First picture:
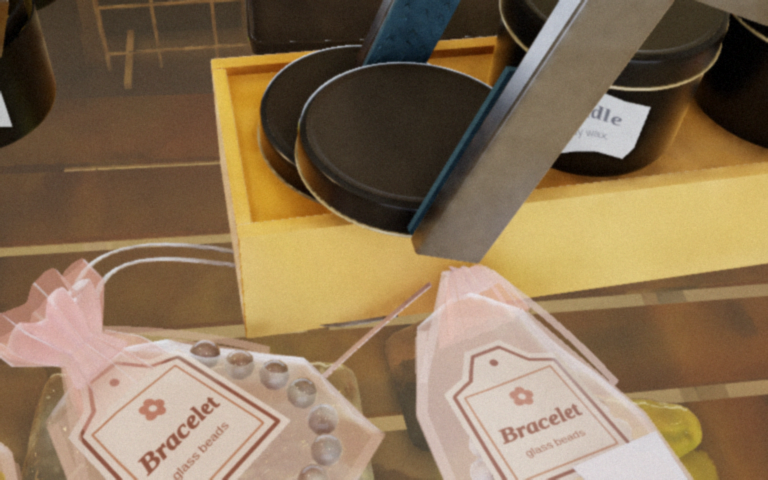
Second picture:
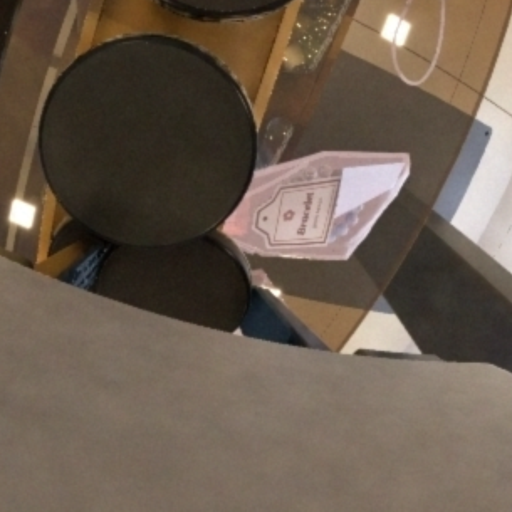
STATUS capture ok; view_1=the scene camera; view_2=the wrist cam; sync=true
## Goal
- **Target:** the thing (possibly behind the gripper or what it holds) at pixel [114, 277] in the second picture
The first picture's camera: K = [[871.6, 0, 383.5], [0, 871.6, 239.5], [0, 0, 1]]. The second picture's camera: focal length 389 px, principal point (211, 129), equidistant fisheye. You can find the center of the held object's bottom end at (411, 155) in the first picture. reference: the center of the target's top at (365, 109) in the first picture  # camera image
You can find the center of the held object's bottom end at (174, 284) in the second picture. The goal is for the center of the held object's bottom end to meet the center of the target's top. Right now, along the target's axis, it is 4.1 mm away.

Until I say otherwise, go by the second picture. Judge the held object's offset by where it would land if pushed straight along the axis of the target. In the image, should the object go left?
Yes
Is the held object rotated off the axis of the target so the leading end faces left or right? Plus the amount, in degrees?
right, 4°
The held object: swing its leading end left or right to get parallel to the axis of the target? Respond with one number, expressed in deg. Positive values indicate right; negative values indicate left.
-4
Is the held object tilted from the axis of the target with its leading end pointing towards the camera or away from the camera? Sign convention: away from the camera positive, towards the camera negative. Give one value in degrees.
1
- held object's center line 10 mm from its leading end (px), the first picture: (415, 128)
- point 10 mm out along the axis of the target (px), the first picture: (367, 84)
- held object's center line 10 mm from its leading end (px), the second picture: (171, 297)
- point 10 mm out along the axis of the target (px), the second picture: (111, 290)
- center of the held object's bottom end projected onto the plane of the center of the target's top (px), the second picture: (174, 278)
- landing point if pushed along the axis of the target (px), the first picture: (410, 165)
